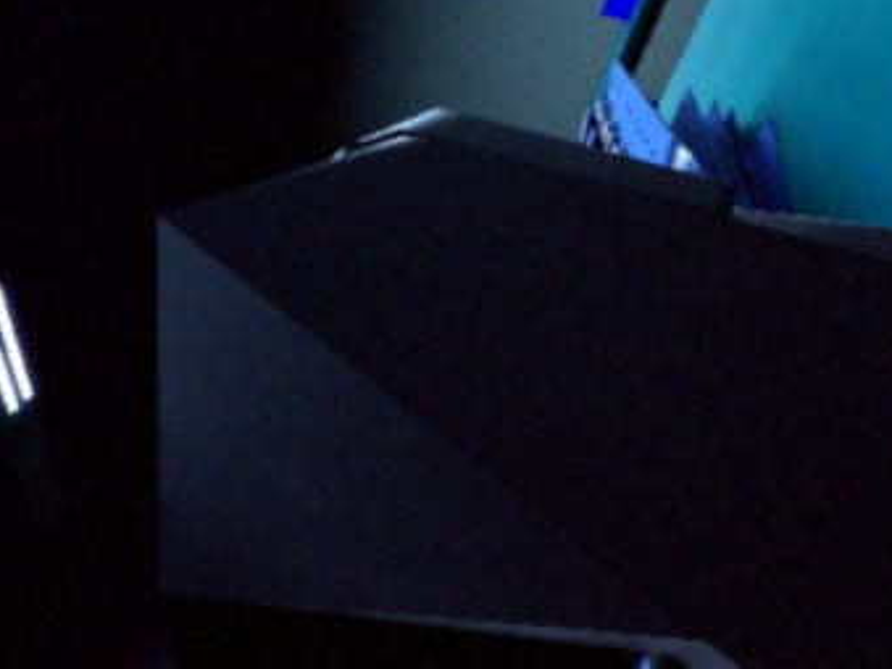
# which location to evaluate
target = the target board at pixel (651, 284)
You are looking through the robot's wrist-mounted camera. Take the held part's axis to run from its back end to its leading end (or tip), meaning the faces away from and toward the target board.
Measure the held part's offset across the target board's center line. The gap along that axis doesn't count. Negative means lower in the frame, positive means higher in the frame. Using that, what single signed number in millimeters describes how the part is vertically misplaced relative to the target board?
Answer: +10.3 mm
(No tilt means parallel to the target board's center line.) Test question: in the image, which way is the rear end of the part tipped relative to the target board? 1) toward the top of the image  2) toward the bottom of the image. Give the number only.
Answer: 2
